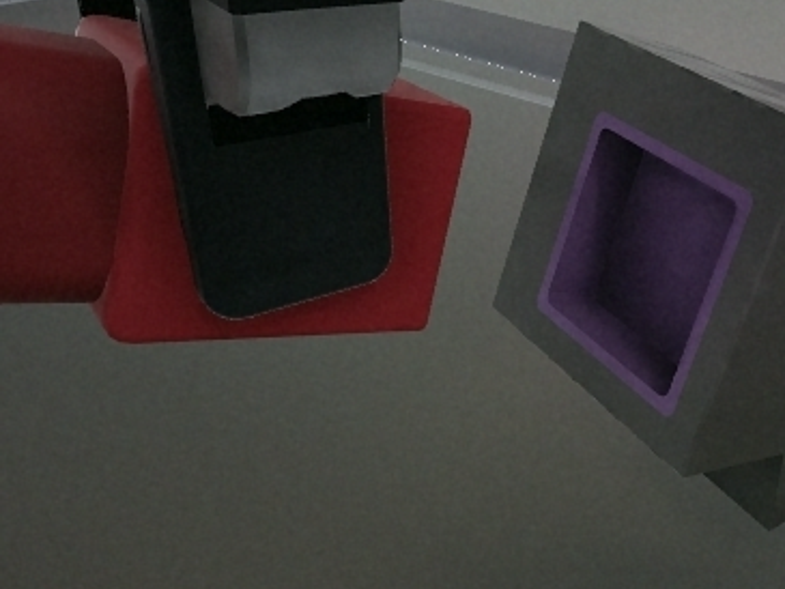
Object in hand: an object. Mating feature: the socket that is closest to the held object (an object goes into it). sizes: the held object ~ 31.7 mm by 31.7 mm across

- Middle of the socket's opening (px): [632, 257]
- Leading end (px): [395, 191]
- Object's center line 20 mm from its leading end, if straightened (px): [254, 179]
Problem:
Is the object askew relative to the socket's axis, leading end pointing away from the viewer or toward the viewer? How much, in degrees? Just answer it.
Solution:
1 deg toward
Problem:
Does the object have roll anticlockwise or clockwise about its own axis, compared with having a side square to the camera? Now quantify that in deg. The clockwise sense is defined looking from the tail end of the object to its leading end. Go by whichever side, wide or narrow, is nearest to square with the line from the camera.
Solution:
15 deg clockwise
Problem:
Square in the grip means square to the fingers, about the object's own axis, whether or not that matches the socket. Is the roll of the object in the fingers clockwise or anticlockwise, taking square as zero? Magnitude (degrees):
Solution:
5 deg anticlockwise
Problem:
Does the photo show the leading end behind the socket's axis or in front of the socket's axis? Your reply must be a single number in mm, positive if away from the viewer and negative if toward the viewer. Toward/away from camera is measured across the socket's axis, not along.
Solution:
16.6
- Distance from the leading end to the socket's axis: 18.5 mm
